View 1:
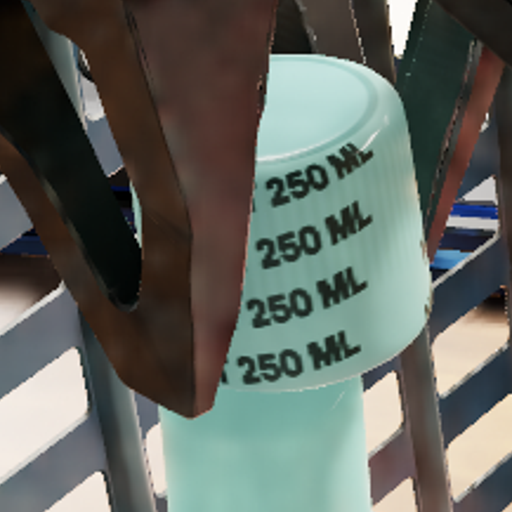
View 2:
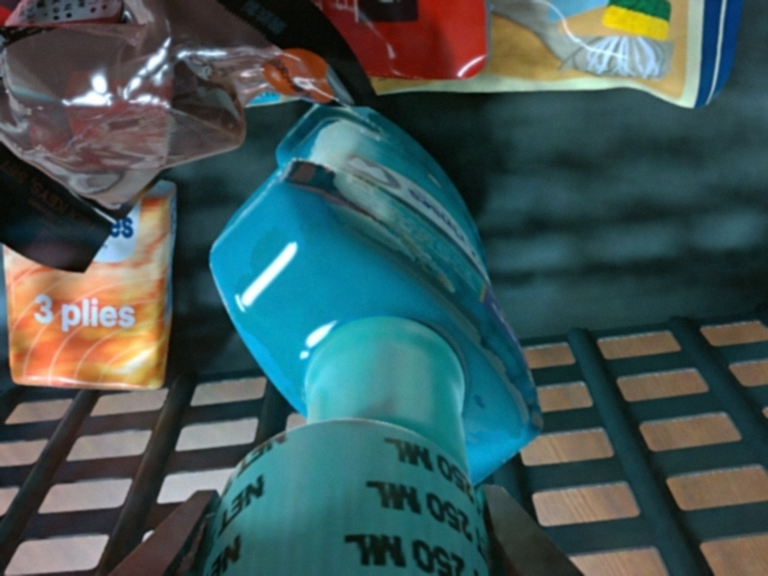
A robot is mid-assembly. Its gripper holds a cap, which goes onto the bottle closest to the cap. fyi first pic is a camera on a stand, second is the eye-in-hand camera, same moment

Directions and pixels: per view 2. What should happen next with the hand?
Tilt the cap's back end 3.7° to the near side, pivoting on its leading end. Shift the cap 0.46 cm right and 0.16 cm to the far side. Then push it straight on.
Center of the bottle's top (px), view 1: [258, 372]
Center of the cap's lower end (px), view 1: [292, 321]
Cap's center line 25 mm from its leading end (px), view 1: [266, 135]
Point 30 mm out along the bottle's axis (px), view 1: [239, 153]
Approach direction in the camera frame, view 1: [0.08, 0.83, 0.54]
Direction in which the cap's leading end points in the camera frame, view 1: [0.14, 0.85, 0.51]
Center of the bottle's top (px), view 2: [384, 498]
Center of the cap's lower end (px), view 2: [349, 516]
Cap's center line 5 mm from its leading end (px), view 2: [348, 545]
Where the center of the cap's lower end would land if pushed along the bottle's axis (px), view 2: [351, 488]
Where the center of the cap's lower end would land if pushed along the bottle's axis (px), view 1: [295, 361]
